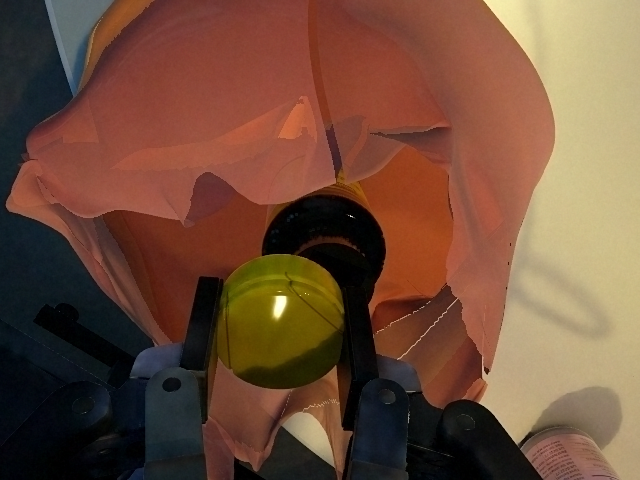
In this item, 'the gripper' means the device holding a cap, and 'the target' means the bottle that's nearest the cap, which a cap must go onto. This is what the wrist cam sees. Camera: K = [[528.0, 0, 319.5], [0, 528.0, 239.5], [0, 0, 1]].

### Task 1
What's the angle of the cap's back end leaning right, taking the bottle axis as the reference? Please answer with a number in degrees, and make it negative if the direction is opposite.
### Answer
-1

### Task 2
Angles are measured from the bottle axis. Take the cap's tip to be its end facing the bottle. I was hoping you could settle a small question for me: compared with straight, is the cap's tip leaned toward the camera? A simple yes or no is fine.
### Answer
Yes

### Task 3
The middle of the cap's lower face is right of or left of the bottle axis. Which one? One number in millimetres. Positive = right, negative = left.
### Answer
-16.3

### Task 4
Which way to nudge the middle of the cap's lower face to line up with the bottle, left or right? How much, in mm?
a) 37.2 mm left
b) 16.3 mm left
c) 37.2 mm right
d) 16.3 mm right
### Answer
d

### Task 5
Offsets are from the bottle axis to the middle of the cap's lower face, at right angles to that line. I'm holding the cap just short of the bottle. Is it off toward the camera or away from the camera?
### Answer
It's off toward the camera.

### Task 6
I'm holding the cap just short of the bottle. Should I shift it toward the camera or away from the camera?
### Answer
I should shift it away from the camera.
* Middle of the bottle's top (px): [328, 285]
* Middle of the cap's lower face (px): [281, 307]
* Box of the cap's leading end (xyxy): [219, 254, 343, 355]
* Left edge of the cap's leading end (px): [219, 311]
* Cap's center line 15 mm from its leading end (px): [280, 337]
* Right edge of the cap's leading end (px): [343, 304]
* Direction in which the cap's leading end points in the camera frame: [-0.04, -0.48, 0.88]
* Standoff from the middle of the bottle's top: 16.5 mm
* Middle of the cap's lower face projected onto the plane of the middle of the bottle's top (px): [282, 284]
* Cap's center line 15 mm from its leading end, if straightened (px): [281, 332]
